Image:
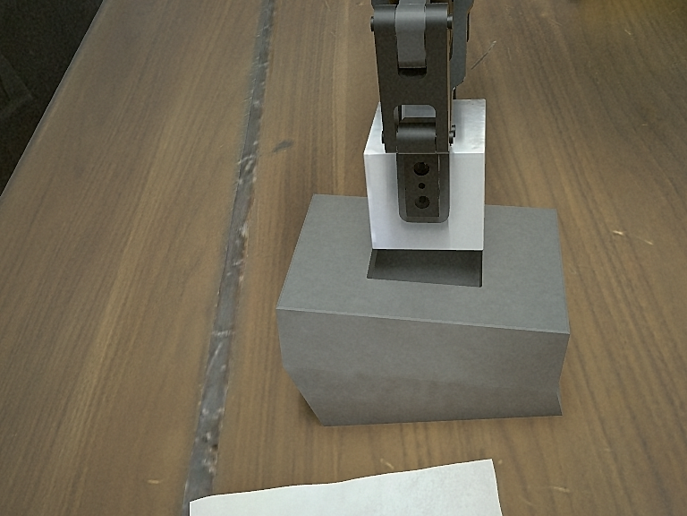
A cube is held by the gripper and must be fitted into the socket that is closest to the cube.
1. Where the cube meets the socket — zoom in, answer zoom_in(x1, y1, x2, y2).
zoom_in(320, 120, 550, 350)
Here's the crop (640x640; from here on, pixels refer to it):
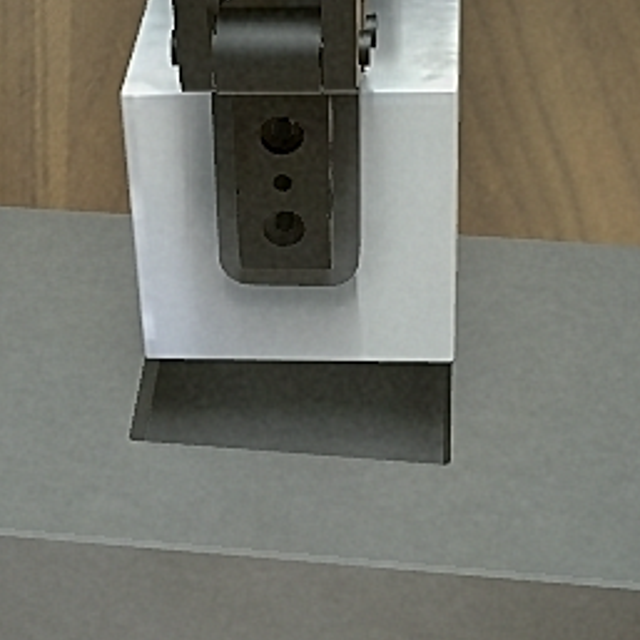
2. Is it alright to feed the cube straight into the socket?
Not yet. Swing the cube's rear end 4.3° right and 3.4° towards the camera, pivoting on its leading end. Move the cube 0.9 mm left and 11.0 mm towards the camera. Then guide it straight in.
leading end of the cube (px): (308, 274)
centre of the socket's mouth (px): (299, 348)
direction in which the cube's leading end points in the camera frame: [0.10, 0.81, 0.58]
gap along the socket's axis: 8.2 mm
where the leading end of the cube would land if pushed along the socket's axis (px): (306, 310)
